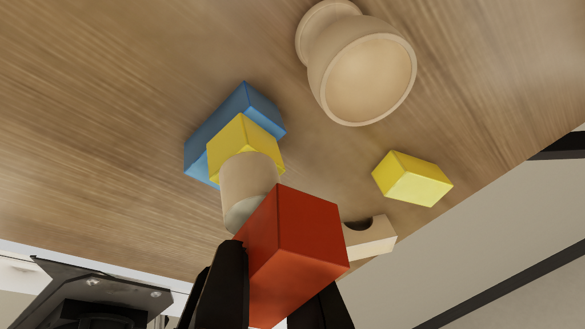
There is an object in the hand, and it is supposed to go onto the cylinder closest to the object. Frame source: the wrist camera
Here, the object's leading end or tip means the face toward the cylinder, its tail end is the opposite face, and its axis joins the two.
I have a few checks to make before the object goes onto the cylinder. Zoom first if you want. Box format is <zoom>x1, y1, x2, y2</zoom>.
<zoom>190, 129, 390, 329</zoom>
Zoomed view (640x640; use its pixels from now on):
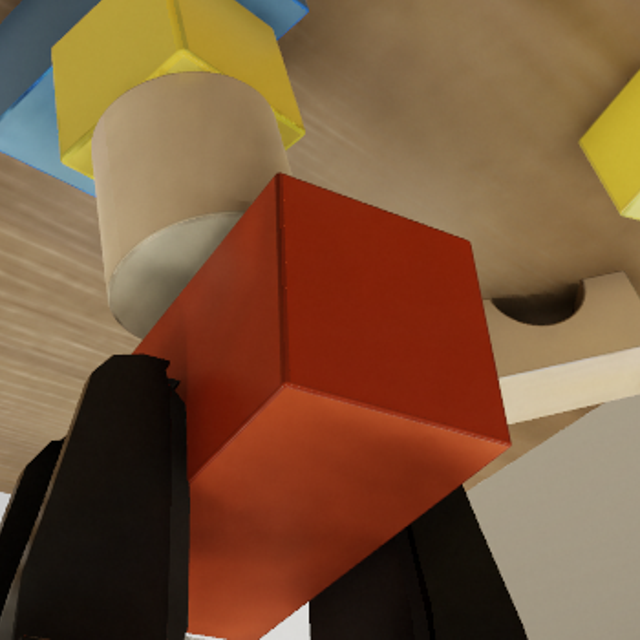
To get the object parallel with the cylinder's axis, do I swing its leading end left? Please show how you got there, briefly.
Leading end at (262,335)
20 mm back along its center line: (265,467)
If it were straight, that would be at (291,464)
The difference has a component of 26.5 px left
At about 7.95 px/mm, that's 26.5 / 7.95 = 3.3 mm
Its tail end leans asin(3.3 / 20) = 9° that way, so its leading end points right
=> Yes
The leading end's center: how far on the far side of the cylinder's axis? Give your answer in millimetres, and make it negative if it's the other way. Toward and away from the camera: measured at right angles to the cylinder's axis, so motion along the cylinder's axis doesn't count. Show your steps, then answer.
Leading end at (262,335), cylinder at (214,286)
Gap along the axis ≈ 6.4 mm
Pushed straight on, it lands at (253,299)
Its miss has a component of 21.6 px farther from the camera
Scale that way ≈ 4.26 px/mm
Offset = 21.6 / 4.26 = 5.1 mm
=> 5.1
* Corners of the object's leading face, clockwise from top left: (274,168), (474,240), (253,456), (80,415)
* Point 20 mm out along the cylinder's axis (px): (238,409)
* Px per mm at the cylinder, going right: 7.2
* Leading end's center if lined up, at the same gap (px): (221,322)
